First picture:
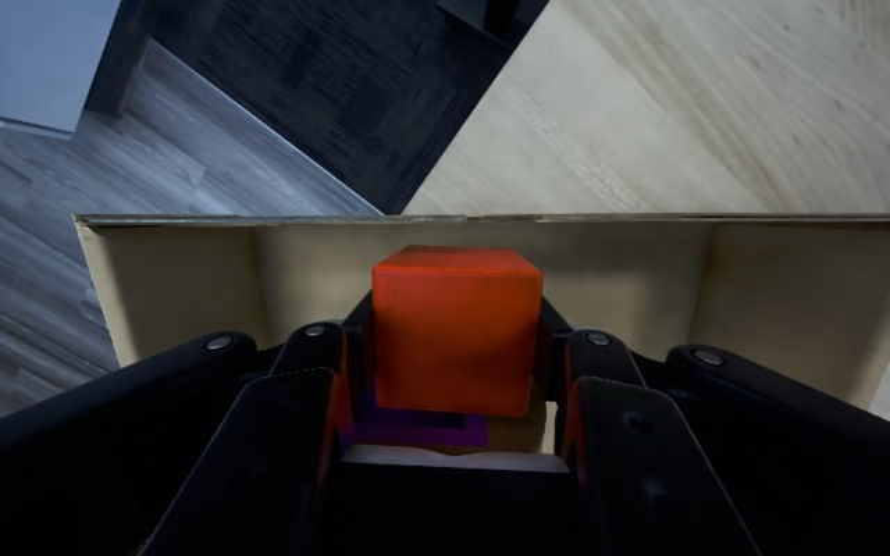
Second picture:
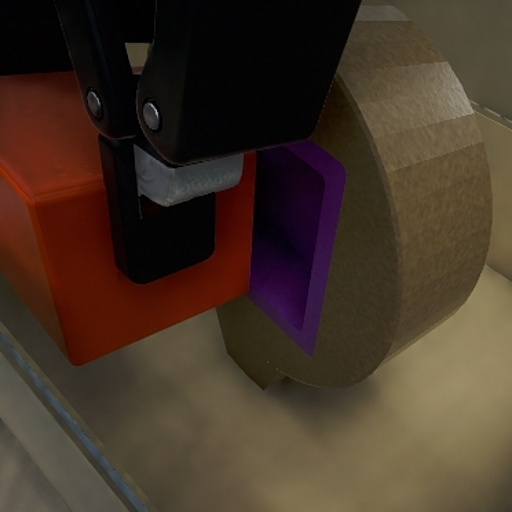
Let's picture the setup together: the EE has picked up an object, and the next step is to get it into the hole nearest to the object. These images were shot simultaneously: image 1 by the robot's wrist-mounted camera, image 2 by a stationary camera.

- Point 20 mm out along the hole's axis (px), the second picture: [184, 234]
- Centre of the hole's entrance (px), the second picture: [251, 213]
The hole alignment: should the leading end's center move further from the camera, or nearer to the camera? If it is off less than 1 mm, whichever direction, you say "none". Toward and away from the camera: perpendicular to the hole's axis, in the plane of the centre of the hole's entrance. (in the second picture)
Nearer
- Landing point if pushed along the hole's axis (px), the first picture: [453, 372]
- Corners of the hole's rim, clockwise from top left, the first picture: [362, 339], [464, 344], [468, 429], [302, 419]
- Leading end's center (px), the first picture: [453, 370]
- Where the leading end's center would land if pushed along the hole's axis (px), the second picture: [207, 183]
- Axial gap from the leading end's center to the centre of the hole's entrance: 1 mm
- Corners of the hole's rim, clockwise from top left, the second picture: [194, 78], [326, 177], [302, 334], [199, 237]
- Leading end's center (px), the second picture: [203, 184]
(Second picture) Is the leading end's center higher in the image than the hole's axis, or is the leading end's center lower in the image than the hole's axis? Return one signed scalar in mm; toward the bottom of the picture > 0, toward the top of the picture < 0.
-12
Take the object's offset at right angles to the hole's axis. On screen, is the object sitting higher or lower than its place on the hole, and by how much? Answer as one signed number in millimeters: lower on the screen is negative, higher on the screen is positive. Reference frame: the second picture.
+12 mm
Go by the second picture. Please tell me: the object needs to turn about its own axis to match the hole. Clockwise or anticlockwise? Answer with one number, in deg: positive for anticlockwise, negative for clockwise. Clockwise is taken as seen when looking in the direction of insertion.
1
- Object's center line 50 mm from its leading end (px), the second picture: [6, 235]
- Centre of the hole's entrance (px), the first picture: [402, 373]
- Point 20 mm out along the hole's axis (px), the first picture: [401, 330]
